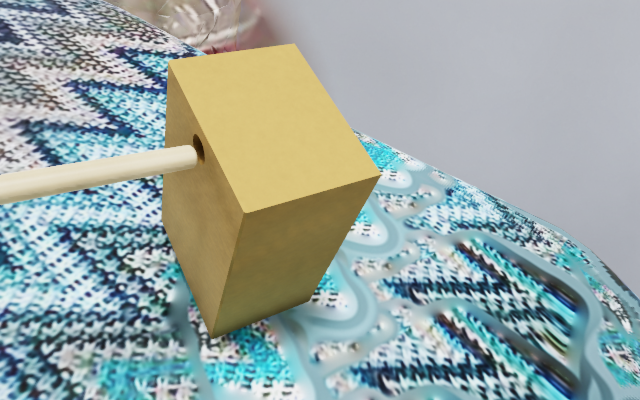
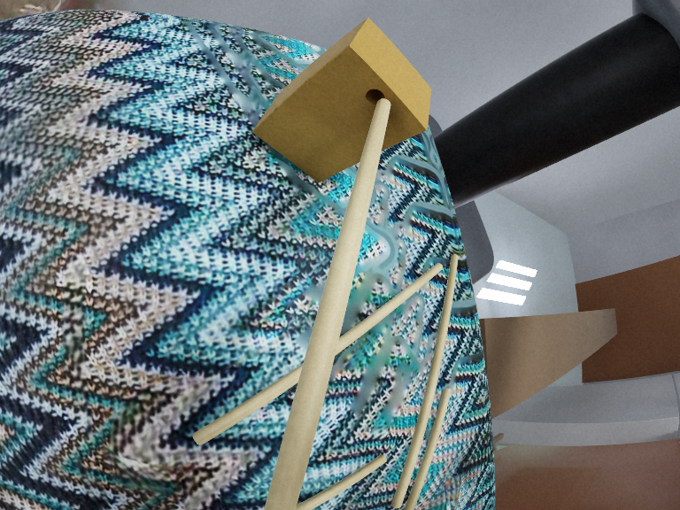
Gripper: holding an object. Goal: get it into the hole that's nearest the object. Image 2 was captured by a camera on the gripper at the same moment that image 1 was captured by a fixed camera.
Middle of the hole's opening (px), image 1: (198, 149)
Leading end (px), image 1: (194, 155)
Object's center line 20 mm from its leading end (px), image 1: (113, 170)
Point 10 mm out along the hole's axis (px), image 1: (161, 157)
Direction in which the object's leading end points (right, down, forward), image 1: [0.84, -0.21, 0.50]
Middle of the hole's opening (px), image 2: (375, 97)
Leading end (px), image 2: (384, 103)
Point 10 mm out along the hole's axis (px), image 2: (370, 109)
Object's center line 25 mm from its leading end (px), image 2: (375, 136)
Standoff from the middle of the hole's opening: 3 mm
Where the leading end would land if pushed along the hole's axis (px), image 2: (385, 100)
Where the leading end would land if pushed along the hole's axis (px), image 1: (204, 153)
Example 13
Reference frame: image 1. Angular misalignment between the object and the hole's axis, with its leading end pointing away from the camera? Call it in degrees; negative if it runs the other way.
2
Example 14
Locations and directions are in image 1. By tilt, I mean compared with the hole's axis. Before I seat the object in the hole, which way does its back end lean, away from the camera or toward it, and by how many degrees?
Toward the camera, by 2 degrees.
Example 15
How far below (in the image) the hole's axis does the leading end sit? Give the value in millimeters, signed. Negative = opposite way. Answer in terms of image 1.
1
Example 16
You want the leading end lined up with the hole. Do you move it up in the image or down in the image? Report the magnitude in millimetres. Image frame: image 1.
1 mm up
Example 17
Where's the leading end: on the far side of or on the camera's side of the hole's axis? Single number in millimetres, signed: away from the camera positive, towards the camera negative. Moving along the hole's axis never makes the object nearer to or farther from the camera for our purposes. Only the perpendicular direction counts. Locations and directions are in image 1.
-4
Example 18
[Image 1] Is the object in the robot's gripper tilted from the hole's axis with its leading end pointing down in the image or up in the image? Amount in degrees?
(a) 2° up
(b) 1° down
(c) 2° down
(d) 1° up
c
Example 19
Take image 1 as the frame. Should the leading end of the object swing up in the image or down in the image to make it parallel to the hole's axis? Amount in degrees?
2° up
